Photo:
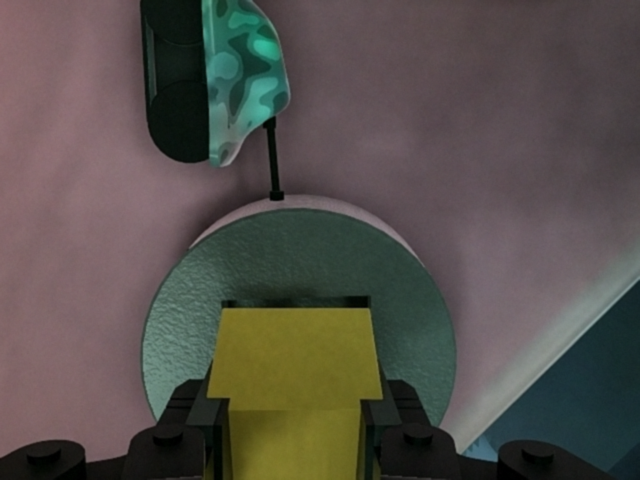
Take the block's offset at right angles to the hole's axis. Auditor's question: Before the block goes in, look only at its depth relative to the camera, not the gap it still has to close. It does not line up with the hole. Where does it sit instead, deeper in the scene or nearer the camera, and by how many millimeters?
Nearer the camera, 7.1 mm
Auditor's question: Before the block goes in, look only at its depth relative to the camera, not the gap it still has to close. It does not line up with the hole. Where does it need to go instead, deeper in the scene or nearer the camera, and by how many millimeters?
Deeper in the scene, 7.1 mm
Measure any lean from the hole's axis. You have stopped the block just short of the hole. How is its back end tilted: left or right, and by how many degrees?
Right, 2°
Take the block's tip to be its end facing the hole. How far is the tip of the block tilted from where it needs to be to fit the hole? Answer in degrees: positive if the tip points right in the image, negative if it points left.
-2°
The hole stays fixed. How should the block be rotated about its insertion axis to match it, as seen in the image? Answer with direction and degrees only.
counterclockwise 2 degrees
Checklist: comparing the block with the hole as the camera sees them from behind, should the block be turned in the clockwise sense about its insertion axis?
No
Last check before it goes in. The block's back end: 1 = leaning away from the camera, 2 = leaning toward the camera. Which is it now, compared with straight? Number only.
1
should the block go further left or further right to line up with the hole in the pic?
further right
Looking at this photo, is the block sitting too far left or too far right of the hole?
It's sitting too far left.
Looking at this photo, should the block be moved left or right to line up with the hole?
It should be moved right.
